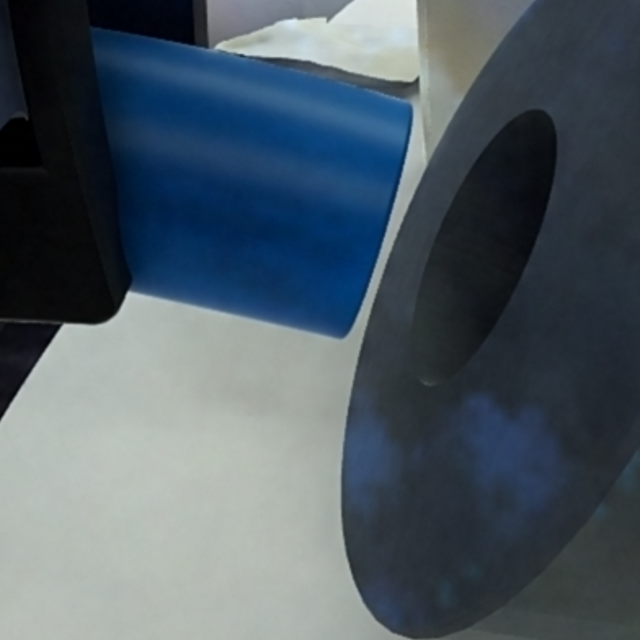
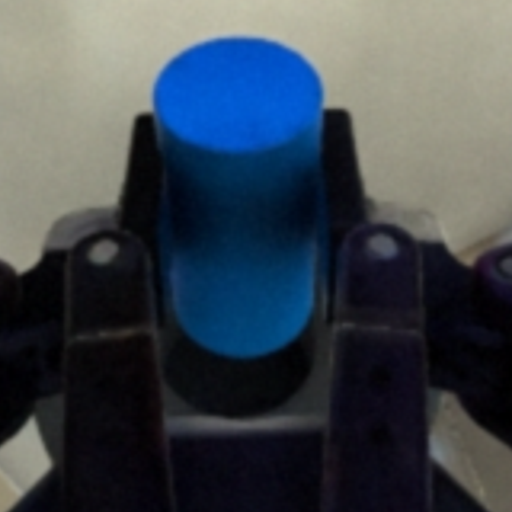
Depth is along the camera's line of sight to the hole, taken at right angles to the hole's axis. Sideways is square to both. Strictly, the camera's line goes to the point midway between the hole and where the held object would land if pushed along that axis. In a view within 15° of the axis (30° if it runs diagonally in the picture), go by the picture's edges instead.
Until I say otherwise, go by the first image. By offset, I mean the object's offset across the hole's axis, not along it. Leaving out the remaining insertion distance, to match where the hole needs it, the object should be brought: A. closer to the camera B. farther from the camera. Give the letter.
A
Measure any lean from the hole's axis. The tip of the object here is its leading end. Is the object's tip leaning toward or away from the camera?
It's leaning toward the camera.
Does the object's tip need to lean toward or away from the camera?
It needs to lean away from the camera.
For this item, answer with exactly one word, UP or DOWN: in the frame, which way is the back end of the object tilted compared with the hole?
DOWN
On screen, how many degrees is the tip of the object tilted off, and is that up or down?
6°, up
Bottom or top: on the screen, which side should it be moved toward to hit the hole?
top
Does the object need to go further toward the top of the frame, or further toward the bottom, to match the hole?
Further toward the top
